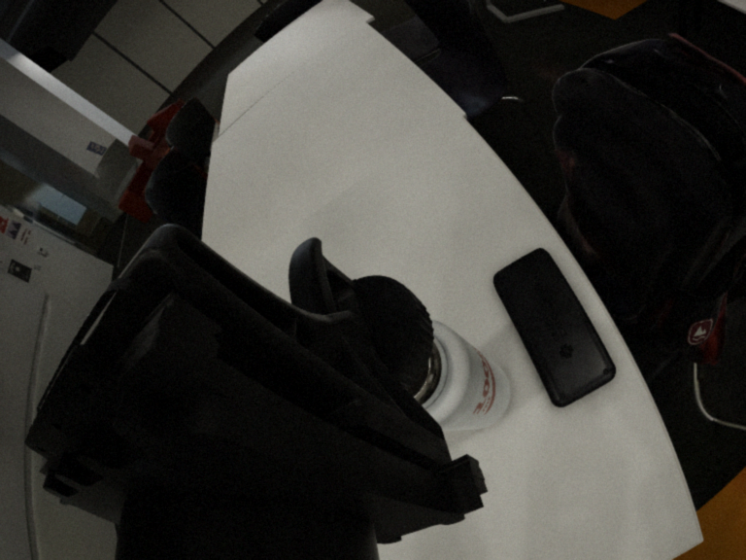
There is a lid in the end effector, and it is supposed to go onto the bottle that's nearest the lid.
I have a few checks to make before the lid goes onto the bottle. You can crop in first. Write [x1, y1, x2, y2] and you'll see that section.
[260, 250, 550, 540]
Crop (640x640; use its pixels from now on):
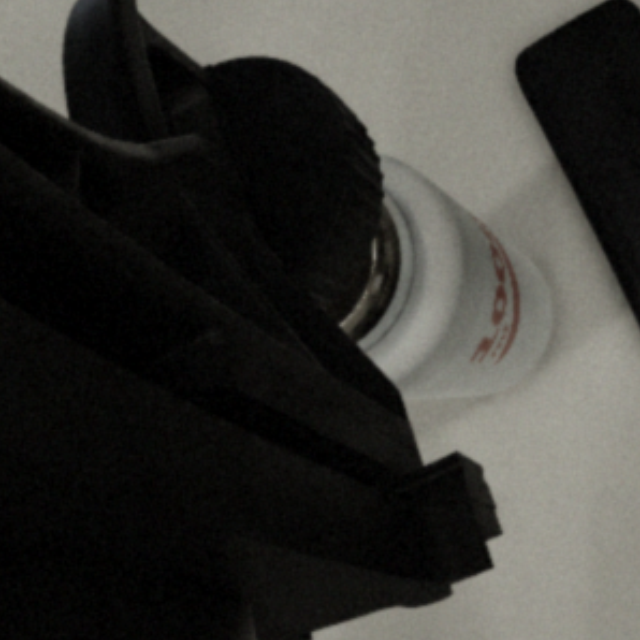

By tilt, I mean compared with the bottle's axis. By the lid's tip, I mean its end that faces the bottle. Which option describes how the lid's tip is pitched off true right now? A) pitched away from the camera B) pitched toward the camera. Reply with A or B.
B

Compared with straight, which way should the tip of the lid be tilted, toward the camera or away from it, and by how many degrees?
Away from the camera, 2.7°

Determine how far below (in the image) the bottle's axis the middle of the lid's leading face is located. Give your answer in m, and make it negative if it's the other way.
-0.010

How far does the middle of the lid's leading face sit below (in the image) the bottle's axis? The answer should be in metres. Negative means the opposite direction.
-0.010

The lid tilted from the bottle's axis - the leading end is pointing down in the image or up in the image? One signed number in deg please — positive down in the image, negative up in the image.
3.8

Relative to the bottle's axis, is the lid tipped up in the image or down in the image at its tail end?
up

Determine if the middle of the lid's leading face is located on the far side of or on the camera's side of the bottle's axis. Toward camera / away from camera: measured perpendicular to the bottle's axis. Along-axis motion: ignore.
camera's side

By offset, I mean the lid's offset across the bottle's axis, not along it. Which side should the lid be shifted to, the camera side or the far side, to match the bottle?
The far side, 10 mm.

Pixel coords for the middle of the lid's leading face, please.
[264, 208]

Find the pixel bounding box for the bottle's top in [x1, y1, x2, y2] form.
[211, 165, 376, 348]

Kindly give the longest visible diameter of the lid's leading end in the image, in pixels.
258

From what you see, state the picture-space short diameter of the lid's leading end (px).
211

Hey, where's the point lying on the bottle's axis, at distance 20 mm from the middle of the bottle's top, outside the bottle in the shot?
[257, 244]

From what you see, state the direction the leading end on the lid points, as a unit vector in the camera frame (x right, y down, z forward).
[0.52, 0.43, 0.74]

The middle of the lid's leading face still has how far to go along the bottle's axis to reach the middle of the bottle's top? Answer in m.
0.039 m

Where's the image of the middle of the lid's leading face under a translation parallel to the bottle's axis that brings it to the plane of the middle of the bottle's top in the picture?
[327, 235]

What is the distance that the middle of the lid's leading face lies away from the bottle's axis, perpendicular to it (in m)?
0.014
